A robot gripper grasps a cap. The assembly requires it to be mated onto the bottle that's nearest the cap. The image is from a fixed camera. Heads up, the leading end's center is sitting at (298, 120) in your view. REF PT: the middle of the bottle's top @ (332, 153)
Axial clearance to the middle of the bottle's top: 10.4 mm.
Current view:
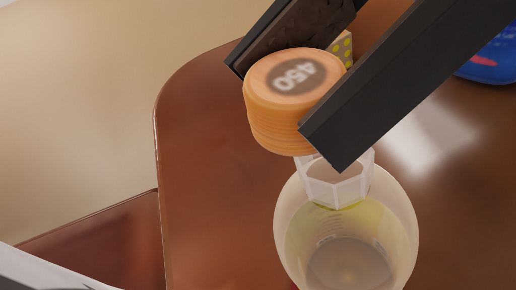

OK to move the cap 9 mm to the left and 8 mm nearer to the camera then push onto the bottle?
Not yet. That move goes the wrong way. Tilt the cap's top 5 deg to the left and 2 deg nearer to the camera, pivoting on its leading end. Shift the cap 9 mm to the right and 8 mm nearer to the camera. Then guide it straight on.
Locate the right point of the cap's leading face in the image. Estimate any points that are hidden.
(346, 113)
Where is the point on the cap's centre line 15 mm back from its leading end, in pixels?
(294, 84)
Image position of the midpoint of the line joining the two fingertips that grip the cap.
(281, 113)
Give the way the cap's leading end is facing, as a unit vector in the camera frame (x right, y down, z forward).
[0.17, 0.65, 0.74]
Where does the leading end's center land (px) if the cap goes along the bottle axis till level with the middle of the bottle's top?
(302, 139)
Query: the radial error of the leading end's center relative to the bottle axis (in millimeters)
12 mm
